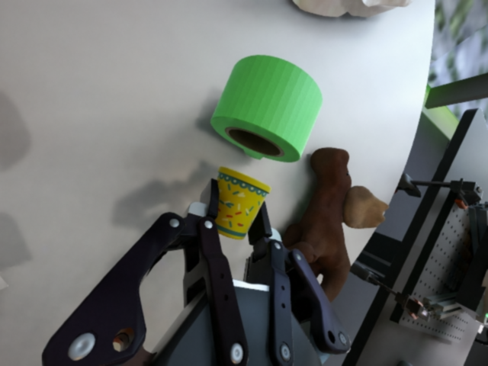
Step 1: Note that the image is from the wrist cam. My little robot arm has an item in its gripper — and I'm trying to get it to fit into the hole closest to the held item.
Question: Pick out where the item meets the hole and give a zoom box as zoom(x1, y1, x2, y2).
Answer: zoom(180, 90, 330, 240)
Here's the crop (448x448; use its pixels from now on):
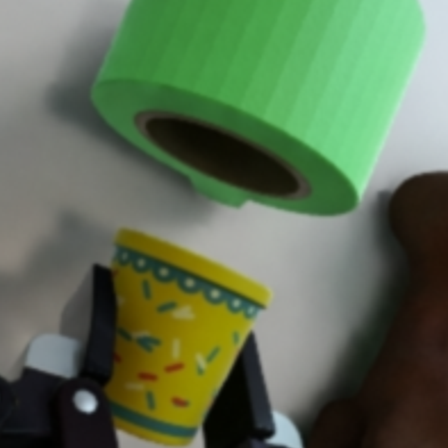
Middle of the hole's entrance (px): [221, 159]
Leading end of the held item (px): [195, 261]
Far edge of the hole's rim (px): [215, 177]
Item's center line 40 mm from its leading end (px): [140, 391]
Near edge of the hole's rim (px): [230, 135]
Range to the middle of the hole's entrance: 15.5 cm
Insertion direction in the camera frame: [0.39, -0.92, 0.03]
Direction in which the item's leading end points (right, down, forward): [0.39, -0.92, 0.04]
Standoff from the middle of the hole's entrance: 30.9 mm
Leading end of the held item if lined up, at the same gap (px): [180, 255]
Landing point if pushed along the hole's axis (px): [237, 161]

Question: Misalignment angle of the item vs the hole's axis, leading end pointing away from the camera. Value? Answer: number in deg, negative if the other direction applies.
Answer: 1

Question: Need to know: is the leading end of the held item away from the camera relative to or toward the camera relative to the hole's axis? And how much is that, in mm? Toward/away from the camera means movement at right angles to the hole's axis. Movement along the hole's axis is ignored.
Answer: Hard to tell from this view: somewhere between 15.0 mm toward and 3.0 mm toward. A closer look or another angle would help.
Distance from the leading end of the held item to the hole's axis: 6.8 mm
